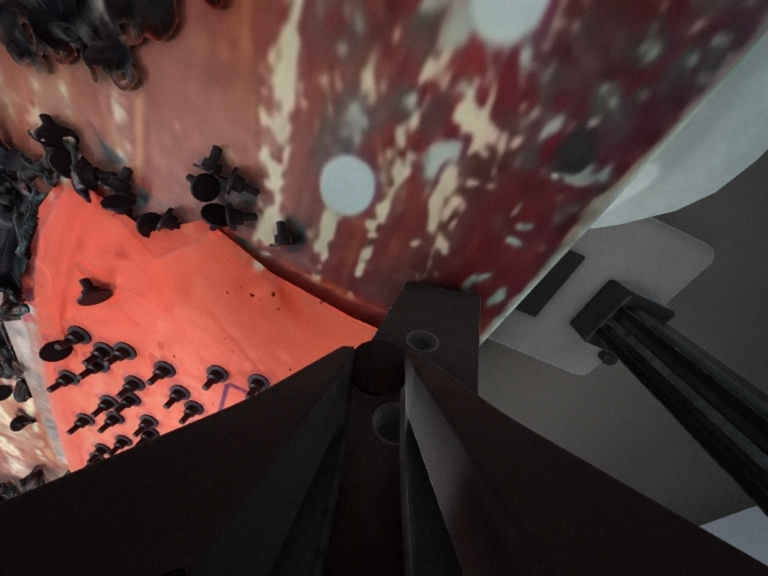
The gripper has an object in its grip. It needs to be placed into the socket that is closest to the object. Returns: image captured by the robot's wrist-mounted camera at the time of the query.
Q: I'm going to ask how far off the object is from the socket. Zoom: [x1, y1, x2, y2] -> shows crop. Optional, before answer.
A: [280, 290, 440, 450]
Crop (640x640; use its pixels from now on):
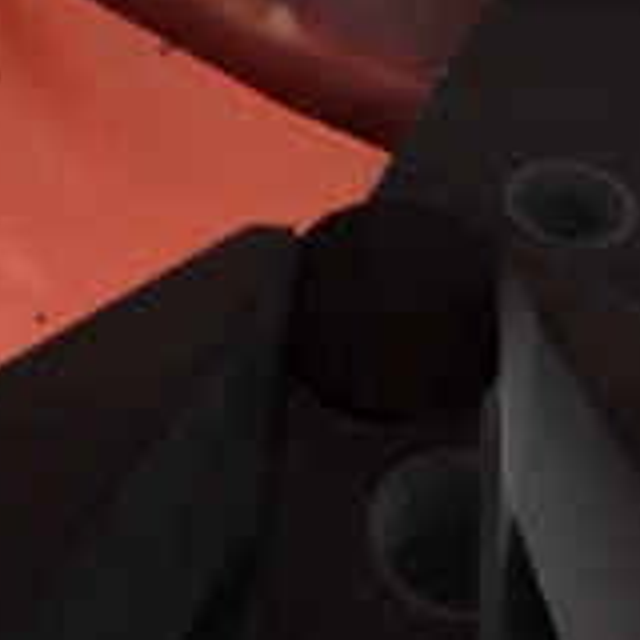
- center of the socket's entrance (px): (461, 527)
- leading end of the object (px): (385, 414)
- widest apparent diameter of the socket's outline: 172 px
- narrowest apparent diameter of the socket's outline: 150 px
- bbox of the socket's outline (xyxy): [377, 456, 547, 610]
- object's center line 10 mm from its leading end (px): (393, 326)
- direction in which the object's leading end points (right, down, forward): [-0.07, 0.77, 0.64]
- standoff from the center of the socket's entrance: 8.3 mm
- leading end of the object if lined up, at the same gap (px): (473, 442)
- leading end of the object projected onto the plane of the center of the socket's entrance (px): (378, 500)

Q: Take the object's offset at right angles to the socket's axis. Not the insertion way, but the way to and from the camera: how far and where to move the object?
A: 1.2 mm closer to the camera

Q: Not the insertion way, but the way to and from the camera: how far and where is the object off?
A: 1.2 mm too far from the camera

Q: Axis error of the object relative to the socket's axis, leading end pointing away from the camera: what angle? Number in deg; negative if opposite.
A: 12

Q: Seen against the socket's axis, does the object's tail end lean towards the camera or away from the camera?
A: towards

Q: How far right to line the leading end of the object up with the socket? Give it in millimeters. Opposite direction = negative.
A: 5.8

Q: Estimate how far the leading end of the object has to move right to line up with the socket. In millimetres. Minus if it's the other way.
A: 5.8
